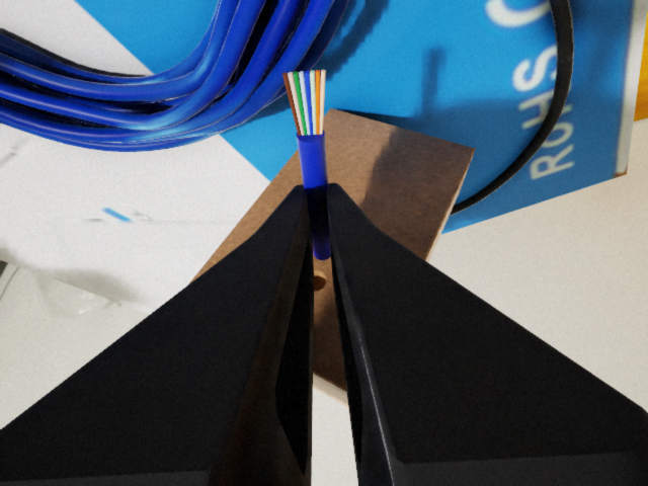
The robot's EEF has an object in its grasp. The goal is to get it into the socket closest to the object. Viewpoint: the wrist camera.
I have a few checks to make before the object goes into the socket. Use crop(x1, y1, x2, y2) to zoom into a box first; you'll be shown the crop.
crop(270, 170, 400, 300)
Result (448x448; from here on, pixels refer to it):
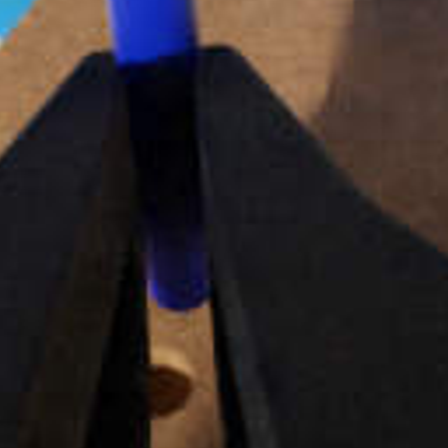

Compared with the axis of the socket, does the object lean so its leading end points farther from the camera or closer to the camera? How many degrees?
4° closer

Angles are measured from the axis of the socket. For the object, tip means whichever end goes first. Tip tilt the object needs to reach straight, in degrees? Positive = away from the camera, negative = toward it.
+4°

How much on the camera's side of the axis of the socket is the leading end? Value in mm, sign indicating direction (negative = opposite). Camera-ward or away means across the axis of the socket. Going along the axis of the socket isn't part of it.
-1.5

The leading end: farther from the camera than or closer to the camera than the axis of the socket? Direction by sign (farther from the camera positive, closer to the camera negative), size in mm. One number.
1.5
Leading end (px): [182, 283]
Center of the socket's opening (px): [153, 381]
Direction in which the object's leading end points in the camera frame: [0.06, 0.61, 0.79]
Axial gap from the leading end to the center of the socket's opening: 14.4 mm
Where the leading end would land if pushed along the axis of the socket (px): [192, 361]
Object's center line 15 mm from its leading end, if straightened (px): [167, 181]
